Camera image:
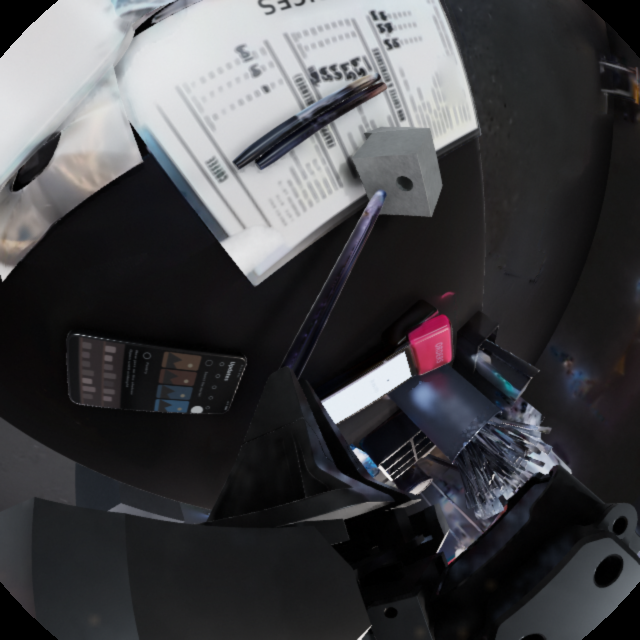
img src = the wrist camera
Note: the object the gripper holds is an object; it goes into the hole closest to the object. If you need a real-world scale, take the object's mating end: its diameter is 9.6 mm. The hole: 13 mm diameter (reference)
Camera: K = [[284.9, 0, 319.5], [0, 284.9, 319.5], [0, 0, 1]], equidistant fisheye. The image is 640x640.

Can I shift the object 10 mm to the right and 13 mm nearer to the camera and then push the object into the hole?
No. Tilt the object's tail end 2° further from the camera, pivoting on its leading end. Then make that move, and slide it straight in.
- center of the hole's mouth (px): [404, 183]
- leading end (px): [381, 193]
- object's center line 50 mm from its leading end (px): [356, 241]
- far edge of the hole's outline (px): [400, 189]
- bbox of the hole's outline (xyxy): [395, 175, 413, 191]
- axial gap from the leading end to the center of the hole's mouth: 7 mm
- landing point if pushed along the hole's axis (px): [384, 188]
